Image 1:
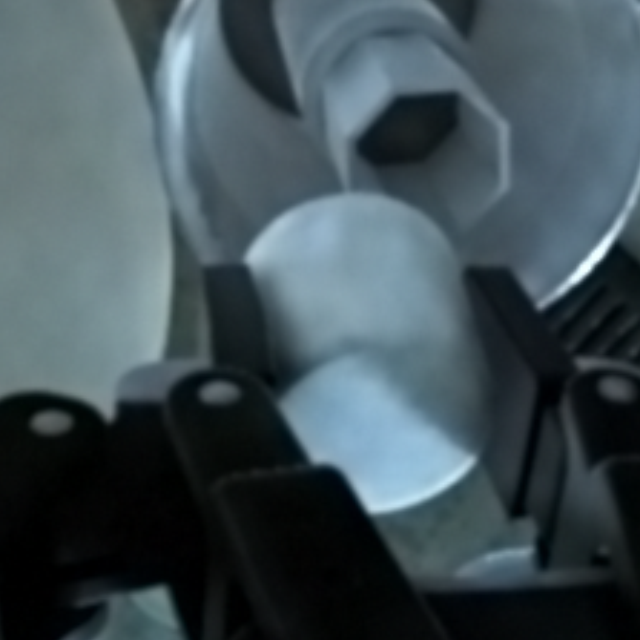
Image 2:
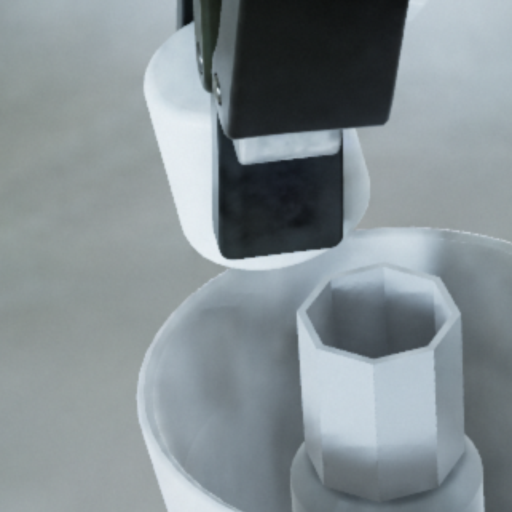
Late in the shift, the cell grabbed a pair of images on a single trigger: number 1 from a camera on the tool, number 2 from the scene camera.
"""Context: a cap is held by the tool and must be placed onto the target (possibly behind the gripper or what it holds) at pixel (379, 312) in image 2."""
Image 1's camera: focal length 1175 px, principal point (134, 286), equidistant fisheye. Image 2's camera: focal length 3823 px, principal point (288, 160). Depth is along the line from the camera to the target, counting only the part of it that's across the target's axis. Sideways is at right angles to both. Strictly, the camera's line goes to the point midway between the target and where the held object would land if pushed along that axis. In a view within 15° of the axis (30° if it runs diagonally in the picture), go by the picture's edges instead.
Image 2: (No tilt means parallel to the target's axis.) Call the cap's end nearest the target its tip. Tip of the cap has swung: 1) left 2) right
2
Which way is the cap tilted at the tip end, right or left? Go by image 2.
Right
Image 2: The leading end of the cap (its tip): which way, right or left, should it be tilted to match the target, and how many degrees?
Left, 9°
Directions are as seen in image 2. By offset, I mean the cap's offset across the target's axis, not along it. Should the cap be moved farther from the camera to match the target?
No
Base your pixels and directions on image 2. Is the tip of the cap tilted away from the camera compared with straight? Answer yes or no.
yes
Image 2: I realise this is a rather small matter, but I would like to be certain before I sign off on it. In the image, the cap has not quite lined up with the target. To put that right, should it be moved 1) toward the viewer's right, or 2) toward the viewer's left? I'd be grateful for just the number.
1
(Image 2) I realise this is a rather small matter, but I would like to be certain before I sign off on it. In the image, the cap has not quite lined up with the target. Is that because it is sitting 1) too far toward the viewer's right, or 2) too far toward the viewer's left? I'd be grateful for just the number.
2
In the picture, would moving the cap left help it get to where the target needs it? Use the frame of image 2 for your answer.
No
